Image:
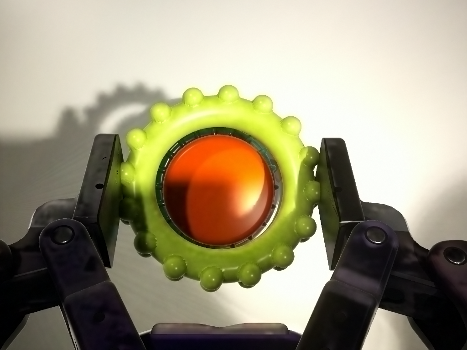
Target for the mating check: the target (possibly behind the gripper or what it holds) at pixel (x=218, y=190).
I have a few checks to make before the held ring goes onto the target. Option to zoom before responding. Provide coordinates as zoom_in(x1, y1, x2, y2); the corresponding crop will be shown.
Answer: zoom_in(100, 40, 390, 330)
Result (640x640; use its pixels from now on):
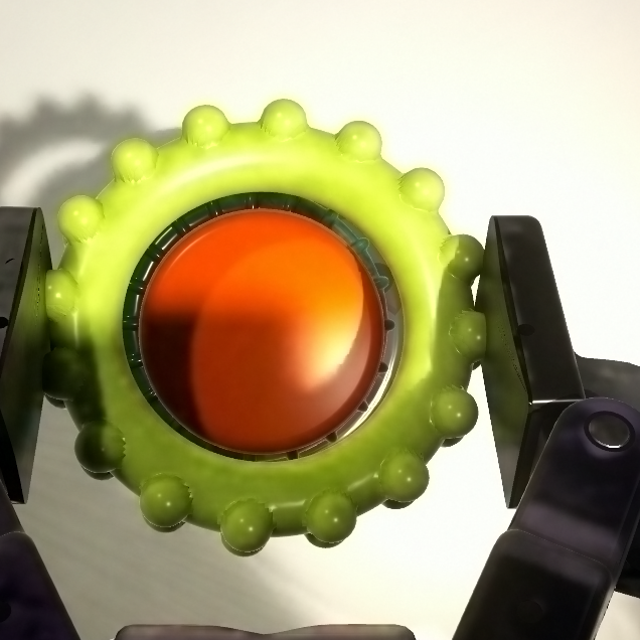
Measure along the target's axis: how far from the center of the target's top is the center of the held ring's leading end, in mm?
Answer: Hard to tell from nearly end-on: probably 5 to 26 mm. A side view would settle it.
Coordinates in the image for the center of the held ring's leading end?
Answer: (263, 334)
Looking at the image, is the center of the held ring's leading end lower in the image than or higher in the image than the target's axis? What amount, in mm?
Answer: Lower, 0.1 mm
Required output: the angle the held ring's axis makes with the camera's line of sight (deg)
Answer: 13 degrees
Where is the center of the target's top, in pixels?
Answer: (262, 331)
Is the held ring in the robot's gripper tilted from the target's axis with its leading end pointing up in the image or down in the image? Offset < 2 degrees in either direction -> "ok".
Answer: Down
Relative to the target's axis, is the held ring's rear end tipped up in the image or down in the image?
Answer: Up
